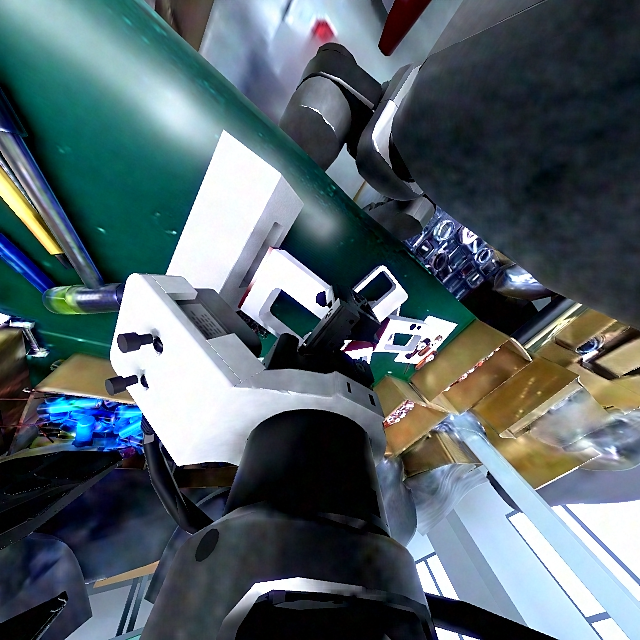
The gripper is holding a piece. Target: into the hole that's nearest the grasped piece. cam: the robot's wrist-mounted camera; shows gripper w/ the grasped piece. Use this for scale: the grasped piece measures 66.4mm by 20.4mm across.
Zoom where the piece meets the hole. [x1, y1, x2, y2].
[190, 180, 380, 370]
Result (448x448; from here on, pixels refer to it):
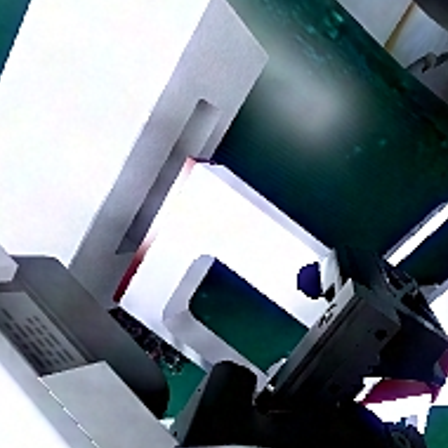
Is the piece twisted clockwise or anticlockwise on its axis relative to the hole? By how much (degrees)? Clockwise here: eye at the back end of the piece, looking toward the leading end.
5° anticlockwise
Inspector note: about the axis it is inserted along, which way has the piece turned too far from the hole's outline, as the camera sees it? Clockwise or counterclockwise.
counterclockwise
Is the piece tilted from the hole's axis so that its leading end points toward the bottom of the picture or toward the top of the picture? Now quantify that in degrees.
1° up
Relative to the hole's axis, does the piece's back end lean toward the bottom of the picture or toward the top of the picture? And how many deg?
1° down
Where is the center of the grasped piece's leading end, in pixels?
(161, 230)
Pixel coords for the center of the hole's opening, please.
(168, 183)
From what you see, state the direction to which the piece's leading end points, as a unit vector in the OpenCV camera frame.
[-0.78, -0.62, 0.01]
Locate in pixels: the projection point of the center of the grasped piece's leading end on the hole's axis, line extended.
(189, 198)
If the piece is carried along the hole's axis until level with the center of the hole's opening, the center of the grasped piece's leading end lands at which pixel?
(140, 214)
